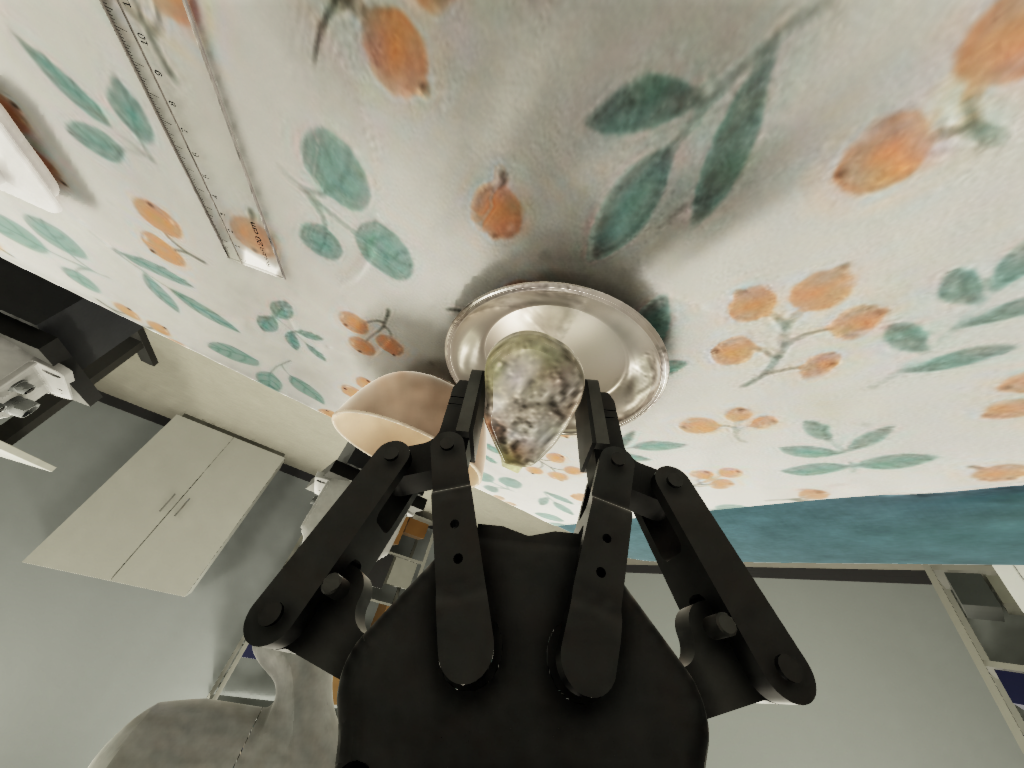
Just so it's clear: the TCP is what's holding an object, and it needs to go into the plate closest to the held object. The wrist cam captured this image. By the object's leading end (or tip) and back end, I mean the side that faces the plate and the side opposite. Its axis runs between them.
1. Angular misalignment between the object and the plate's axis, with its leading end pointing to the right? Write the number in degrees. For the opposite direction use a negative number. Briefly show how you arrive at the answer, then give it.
Leading end at (530, 402)
10 mm back along its center line: (530, 416)
If it were straight, that would be at (527, 418)
The difference has a component of 2.6 px to the right
At about 2.08 px/mm, that's 2.6 / 2.08 = 1.2 mm
Its back end leans asin(1.2 / 10) = 7° that way, so its leading end points to the left
Final answer: -7
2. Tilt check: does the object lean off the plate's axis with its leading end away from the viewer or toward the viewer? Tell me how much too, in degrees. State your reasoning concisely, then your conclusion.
If it were straight, the object would be seen about 55° from end-on
It's seen about 41° from end-on
Its back end leans 55 - 41 = 14° toward the viewer, so its leading end points away from the viewer
Final answer: 14° away
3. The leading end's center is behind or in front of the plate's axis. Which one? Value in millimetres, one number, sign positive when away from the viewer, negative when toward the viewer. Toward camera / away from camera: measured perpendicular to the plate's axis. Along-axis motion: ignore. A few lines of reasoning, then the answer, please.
Leading end at (530, 402), plate at (548, 379)
Gap along the axis ≈ 41.5 mm
Pushed straight in, it lands at (542, 345)
Its miss has a component of 31.8 px toward the viewer
Scale that way ≈ 1.09 px/mm
Offset = 31.8 / 1.09 = 29.2 mm
Final answer: -29.2
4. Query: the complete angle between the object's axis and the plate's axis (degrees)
16
